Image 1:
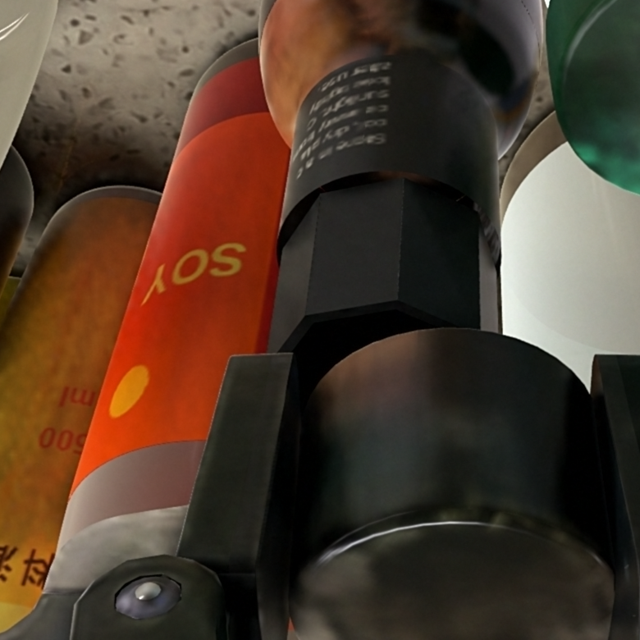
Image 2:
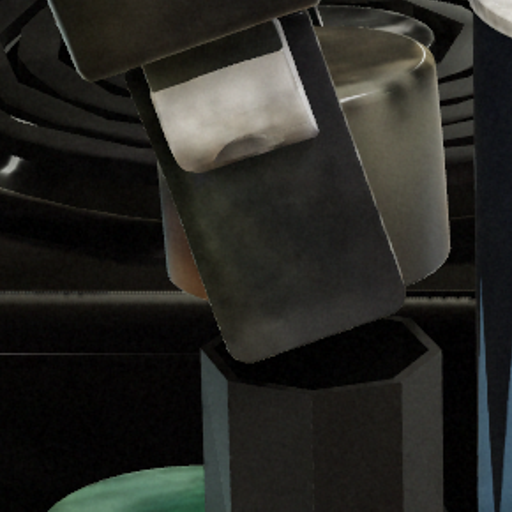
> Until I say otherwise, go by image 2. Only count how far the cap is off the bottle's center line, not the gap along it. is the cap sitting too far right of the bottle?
no
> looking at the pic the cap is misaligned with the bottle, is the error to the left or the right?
to the left
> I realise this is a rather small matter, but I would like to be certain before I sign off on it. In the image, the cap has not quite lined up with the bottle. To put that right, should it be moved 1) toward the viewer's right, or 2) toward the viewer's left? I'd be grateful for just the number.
1
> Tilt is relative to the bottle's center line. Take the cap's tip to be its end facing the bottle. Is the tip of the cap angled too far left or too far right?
Too far right
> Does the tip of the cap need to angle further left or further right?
Further left
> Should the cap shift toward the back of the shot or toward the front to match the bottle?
Toward the front
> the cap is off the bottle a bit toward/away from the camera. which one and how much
away, 8.0 mm
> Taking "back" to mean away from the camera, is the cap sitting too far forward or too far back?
too far back
